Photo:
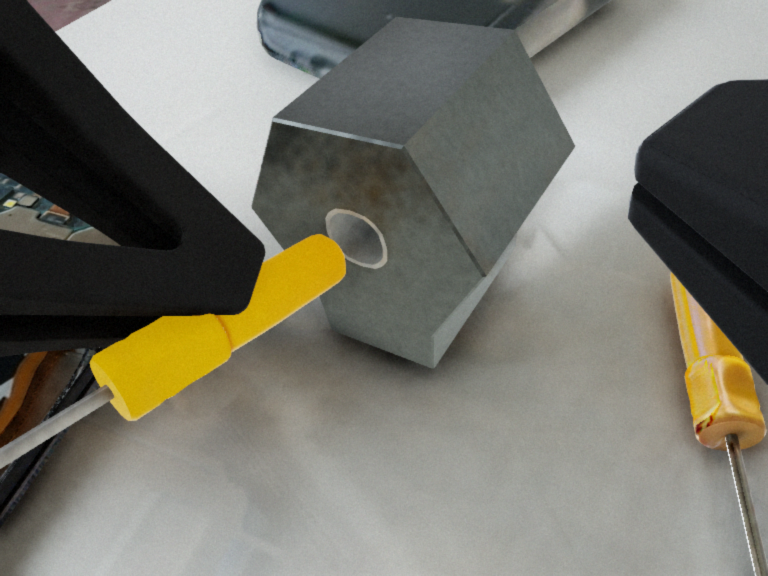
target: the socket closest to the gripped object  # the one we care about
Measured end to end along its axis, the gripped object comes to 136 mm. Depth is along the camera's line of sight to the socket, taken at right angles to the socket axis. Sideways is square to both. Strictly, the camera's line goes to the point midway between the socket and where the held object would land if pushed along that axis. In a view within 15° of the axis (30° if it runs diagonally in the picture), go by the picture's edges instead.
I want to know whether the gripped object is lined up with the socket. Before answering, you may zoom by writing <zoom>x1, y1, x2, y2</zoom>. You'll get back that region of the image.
<zoom>130, 140, 410, 420</zoom>
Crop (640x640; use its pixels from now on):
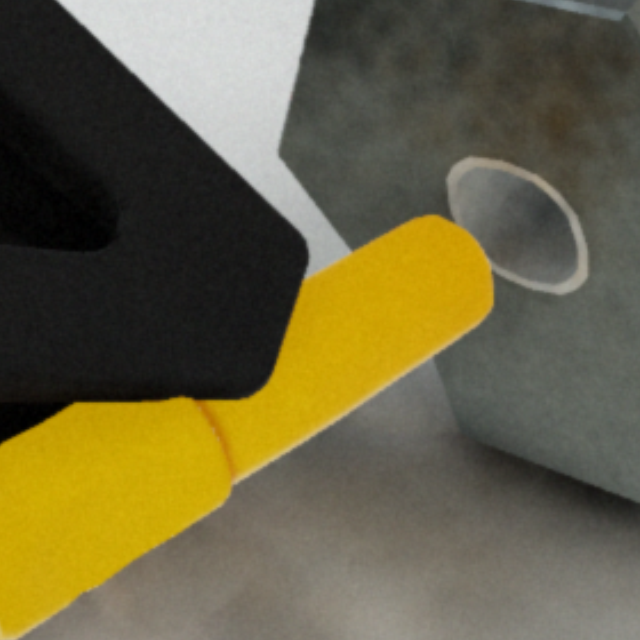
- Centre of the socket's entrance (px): [516, 227]
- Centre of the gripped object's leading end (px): [463, 260]
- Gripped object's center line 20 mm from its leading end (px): [291, 367]
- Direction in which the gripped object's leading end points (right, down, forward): [0.69, -0.48, 0.54]
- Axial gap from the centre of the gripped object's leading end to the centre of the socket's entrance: 6.7 mm
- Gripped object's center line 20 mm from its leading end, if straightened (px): [330, 406]
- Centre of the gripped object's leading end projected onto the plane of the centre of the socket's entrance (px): [504, 217]
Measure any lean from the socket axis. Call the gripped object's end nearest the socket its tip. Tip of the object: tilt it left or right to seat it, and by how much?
Left by 13.5°
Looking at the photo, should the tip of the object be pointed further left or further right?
It should be pointed further left.
